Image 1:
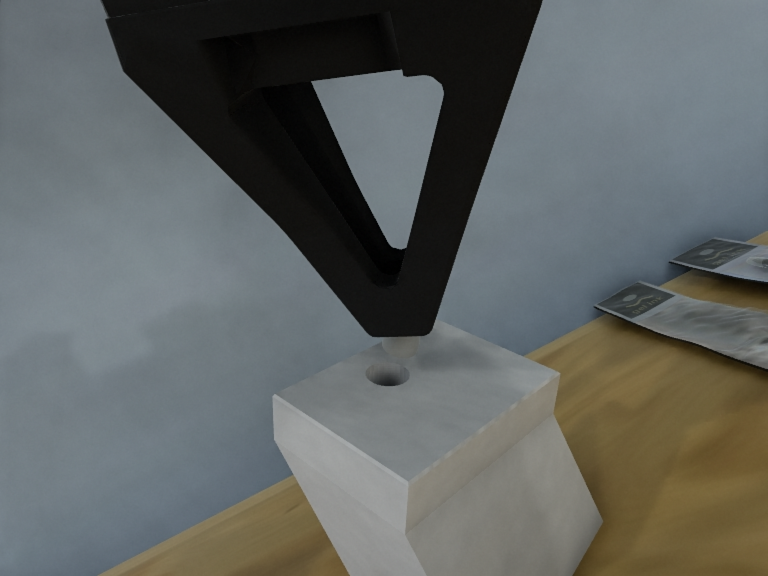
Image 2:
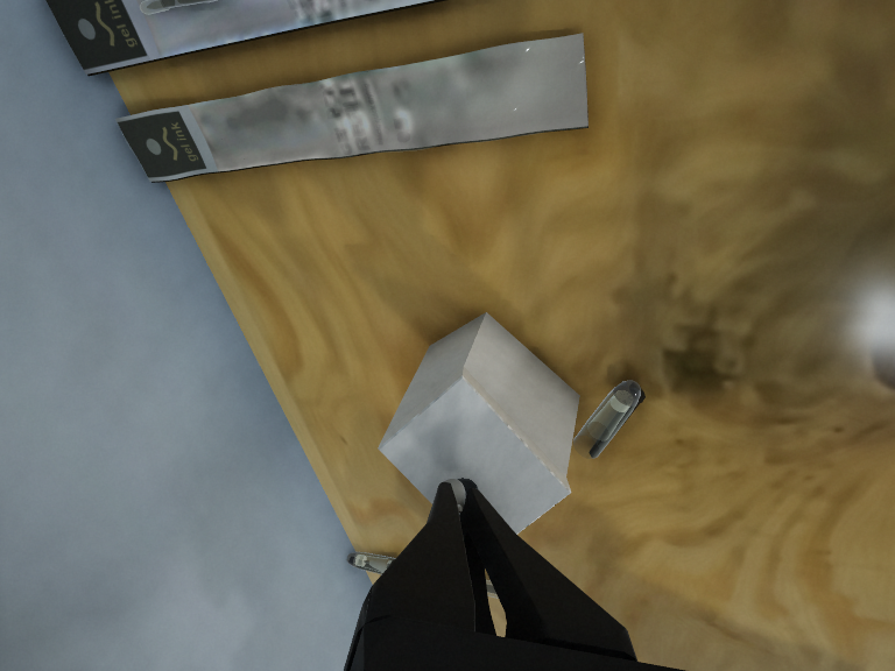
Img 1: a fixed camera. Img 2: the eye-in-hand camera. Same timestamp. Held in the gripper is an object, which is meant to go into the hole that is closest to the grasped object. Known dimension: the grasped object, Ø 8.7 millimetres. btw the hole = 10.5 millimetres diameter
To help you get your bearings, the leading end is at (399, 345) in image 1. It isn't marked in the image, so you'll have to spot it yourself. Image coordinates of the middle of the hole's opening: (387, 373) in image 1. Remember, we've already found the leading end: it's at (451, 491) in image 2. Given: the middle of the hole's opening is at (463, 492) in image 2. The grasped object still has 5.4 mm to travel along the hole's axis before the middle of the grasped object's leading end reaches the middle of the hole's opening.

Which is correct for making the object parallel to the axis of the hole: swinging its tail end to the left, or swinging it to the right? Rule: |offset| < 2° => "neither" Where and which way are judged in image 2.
left

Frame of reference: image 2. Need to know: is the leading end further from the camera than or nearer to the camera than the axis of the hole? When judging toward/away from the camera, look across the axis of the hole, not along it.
nearer

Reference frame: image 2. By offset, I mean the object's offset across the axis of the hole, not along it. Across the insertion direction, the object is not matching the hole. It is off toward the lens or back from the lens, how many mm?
Toward the lens, 2.7 mm.

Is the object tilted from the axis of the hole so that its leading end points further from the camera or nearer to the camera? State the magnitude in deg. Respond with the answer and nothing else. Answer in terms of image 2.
further, 8°

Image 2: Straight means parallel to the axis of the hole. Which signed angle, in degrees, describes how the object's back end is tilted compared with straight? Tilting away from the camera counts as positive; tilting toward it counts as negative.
-8°
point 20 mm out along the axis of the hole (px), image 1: (391, 297)
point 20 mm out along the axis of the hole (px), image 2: (461, 522)
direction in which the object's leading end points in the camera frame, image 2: [-0.14, -0.08, 0.99]
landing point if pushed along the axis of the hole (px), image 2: (452, 483)
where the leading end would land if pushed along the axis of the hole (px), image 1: (398, 365)
